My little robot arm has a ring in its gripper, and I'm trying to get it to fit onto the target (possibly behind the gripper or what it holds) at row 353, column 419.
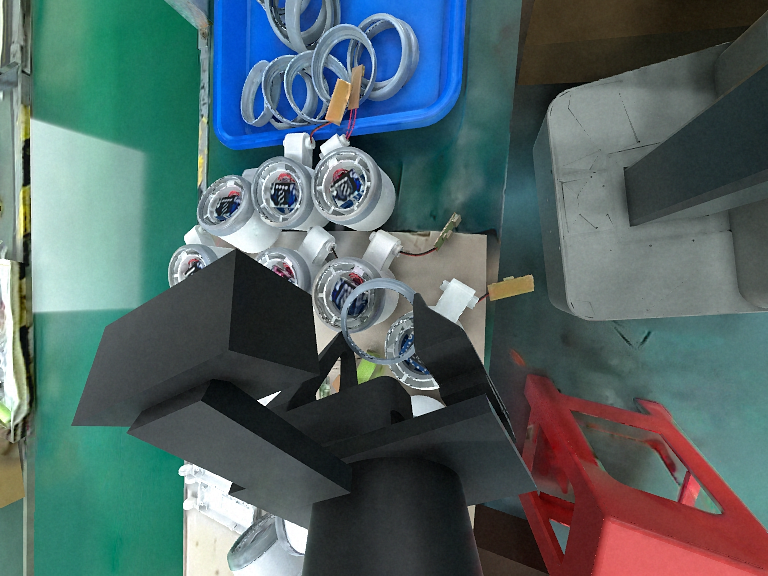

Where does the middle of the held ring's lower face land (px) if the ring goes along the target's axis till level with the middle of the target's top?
(387, 318)
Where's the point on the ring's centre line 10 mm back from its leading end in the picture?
(381, 324)
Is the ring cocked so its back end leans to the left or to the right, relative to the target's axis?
right
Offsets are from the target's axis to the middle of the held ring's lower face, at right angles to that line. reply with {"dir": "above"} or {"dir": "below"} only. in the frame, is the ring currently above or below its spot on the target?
{"dir": "above"}
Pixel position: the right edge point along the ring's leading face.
(427, 320)
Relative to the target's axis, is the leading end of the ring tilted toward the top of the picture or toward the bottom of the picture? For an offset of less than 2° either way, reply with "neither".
up
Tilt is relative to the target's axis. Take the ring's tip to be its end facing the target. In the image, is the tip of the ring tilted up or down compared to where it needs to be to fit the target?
up
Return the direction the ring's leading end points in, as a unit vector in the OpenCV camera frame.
[0.19, -0.16, 0.97]
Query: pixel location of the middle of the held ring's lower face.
(384, 320)
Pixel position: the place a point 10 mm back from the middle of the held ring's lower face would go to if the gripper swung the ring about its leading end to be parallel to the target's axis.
(379, 322)
